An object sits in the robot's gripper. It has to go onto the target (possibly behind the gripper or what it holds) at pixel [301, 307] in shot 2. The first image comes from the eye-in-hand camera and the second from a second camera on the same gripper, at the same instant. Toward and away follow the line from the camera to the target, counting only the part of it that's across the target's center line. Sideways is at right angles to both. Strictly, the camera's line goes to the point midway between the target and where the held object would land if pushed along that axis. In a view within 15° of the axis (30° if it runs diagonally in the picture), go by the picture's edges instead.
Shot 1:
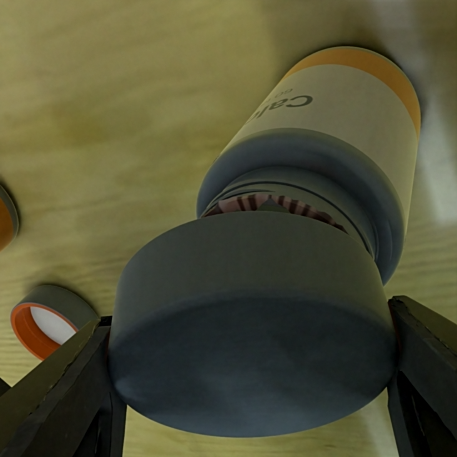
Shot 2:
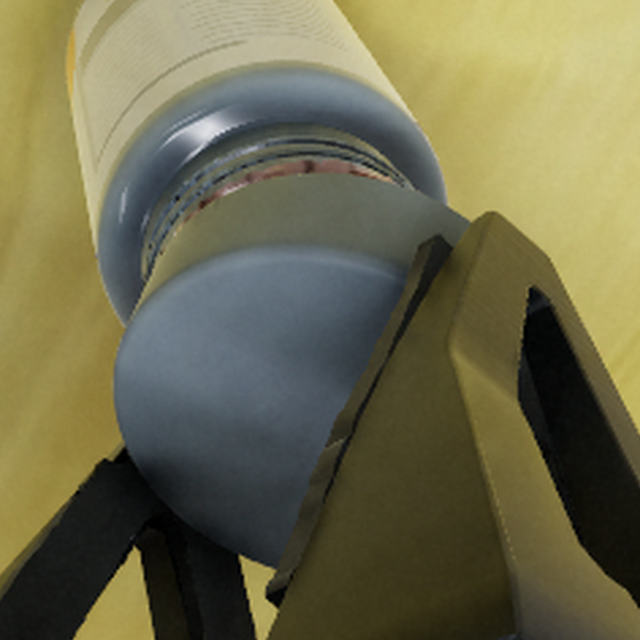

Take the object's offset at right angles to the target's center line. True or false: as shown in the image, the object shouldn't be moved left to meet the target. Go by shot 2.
False
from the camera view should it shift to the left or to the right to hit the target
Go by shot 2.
to the left
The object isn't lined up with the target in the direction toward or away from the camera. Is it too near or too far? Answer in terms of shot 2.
Too far
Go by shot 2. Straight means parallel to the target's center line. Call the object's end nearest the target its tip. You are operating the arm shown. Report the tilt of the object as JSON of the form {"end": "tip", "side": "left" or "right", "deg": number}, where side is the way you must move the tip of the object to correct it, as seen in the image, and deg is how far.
{"end": "tip", "side": "left", "deg": 24}
